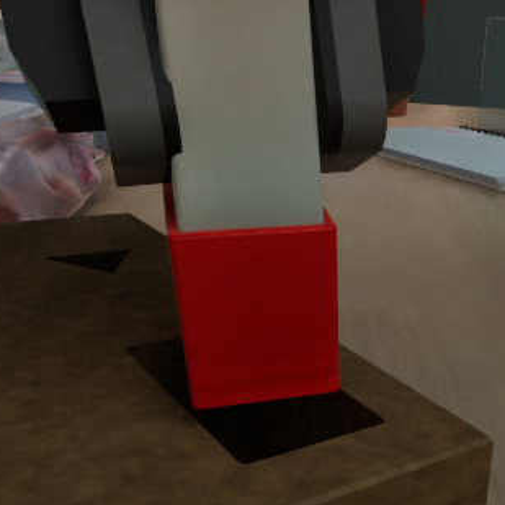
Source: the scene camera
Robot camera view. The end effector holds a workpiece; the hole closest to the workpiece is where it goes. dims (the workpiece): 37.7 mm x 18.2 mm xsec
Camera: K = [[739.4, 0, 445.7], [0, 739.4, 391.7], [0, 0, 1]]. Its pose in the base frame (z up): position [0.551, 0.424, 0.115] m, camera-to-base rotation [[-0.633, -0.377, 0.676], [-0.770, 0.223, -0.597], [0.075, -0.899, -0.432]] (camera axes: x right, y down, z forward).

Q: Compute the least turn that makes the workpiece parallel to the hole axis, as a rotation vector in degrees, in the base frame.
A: [4, 4, 0]

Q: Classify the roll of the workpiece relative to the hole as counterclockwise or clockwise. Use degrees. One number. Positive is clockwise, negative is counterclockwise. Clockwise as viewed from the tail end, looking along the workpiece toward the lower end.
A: 20

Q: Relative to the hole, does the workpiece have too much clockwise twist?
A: Yes.

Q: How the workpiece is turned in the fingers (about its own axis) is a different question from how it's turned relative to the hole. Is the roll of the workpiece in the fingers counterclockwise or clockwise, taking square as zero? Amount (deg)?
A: clockwise, 4°
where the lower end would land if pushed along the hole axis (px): (252, 363)

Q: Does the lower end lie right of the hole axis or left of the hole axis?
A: right

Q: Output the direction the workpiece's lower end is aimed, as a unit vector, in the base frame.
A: [0.07, -0.08, -0.99]

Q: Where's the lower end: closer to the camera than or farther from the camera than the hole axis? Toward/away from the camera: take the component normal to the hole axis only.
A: farther

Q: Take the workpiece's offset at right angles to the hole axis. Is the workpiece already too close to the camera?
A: No
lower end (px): (251, 334)
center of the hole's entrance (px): (246, 382)

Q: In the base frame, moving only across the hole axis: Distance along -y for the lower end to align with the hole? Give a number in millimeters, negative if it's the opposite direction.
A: -3.6
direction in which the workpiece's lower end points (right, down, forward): [-0.06, 0.85, 0.52]

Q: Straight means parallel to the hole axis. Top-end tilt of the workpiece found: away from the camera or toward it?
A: The top end is tilted 5° toward the camera.

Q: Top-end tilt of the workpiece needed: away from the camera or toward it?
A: The top end needs tilting 5° away from the camera.

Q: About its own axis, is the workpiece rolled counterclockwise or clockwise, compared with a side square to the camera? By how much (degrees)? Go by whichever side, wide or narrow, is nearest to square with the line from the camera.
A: counterclockwise, 4°

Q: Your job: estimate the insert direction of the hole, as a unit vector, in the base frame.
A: [0.00, 0.00, -1.00]
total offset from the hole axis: 6.5 mm
